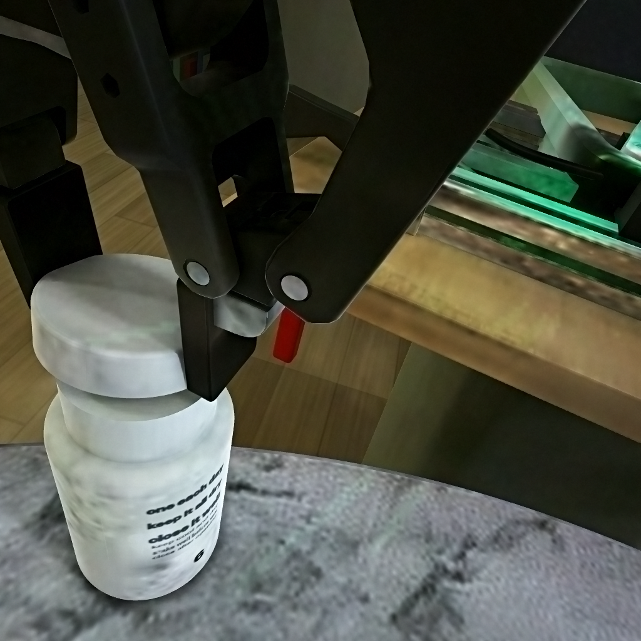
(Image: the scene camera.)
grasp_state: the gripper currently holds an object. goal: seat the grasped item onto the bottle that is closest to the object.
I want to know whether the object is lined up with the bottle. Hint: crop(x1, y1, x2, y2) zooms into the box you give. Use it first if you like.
crop(20, 260, 300, 540)
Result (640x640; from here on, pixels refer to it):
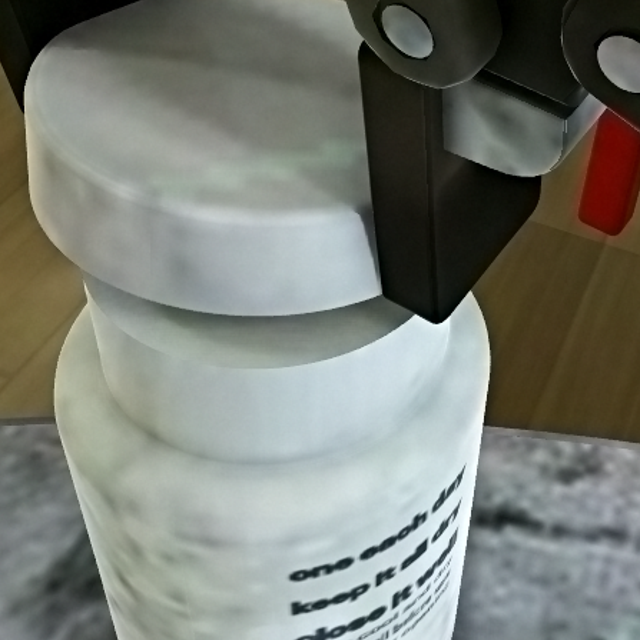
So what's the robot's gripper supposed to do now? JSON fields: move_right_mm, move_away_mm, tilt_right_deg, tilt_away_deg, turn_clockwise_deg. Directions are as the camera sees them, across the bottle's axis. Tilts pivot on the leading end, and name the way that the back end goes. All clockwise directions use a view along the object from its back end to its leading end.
{"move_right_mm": 0.9, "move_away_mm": -4.3, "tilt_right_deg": -6, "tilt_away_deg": -5, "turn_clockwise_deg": 0}
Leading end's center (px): (266, 177)
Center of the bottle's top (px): (278, 227)
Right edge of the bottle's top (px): (456, 213)
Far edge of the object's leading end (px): (259, 69)
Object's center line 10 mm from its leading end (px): (271, 105)
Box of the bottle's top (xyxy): [79, 116, 456, 367]
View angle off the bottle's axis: 45°
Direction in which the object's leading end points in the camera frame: [-0.26, 0.82, 0.52]
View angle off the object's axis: 53°
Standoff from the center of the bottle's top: 4 mm
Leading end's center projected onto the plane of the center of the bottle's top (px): (267, 202)
